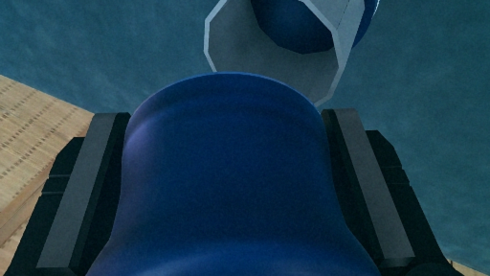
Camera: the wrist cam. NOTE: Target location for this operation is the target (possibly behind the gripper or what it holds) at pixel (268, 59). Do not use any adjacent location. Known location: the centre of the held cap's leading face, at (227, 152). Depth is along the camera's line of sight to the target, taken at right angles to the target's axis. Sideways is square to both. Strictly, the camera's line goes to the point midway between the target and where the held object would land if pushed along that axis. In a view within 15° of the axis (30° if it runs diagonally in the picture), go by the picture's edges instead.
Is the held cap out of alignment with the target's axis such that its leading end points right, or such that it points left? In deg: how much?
left, 24 degrees
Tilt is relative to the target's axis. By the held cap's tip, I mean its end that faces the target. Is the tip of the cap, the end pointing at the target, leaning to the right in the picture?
No
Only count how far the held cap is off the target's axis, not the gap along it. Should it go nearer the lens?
Yes
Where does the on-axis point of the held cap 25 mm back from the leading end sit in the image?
(231, 253)
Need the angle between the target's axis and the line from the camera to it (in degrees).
37 degrees
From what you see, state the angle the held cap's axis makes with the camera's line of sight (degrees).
50 degrees
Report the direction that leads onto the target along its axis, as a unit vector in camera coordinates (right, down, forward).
[0.37, -0.68, 0.63]
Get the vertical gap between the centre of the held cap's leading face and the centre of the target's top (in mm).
29 mm
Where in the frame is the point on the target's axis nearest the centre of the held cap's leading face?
(226, 128)
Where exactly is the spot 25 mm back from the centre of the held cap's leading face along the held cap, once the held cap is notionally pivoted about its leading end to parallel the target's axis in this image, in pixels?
(174, 243)
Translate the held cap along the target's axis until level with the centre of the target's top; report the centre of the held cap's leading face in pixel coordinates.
(267, 82)
